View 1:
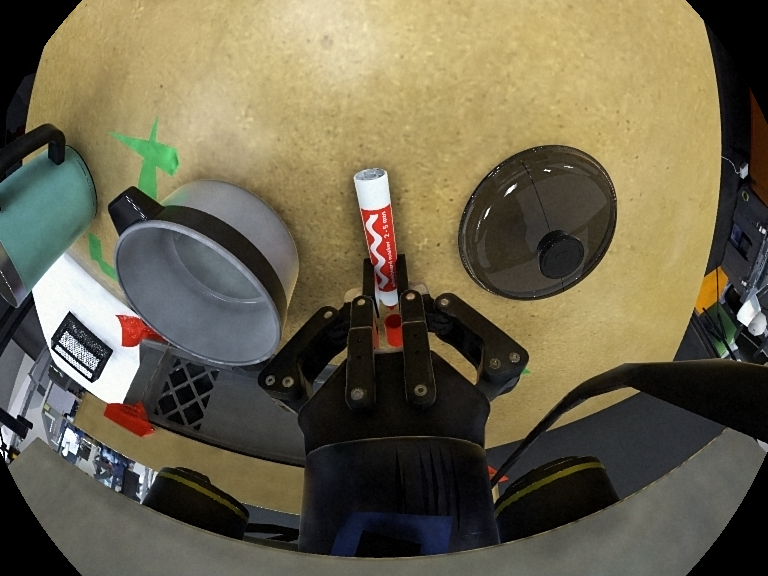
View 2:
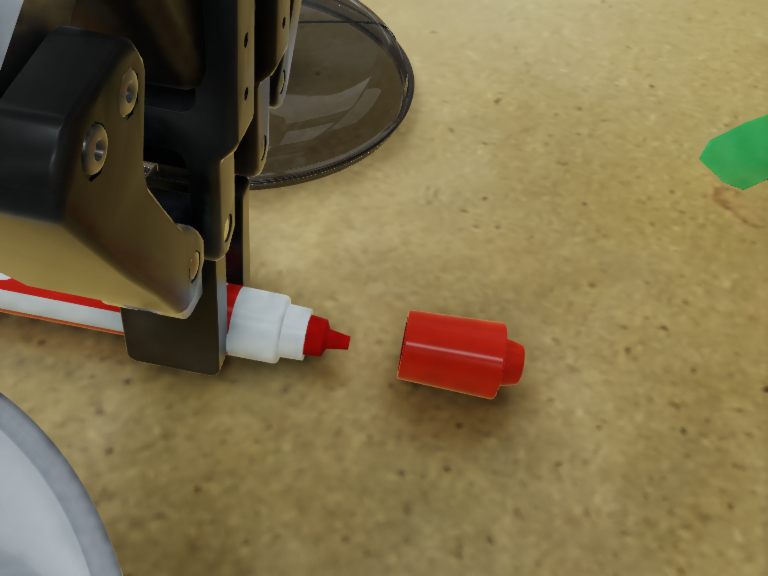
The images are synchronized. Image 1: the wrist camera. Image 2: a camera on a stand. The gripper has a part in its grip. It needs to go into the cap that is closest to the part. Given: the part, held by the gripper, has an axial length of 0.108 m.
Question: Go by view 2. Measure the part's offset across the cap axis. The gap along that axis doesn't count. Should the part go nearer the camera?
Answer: Yes

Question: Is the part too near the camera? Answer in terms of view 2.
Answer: No

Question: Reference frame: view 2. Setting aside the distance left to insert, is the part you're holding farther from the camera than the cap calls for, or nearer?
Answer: Farther

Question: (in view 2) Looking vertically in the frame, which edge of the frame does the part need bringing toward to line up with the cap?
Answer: The top edge

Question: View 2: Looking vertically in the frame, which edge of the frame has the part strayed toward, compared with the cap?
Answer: The bottom edge
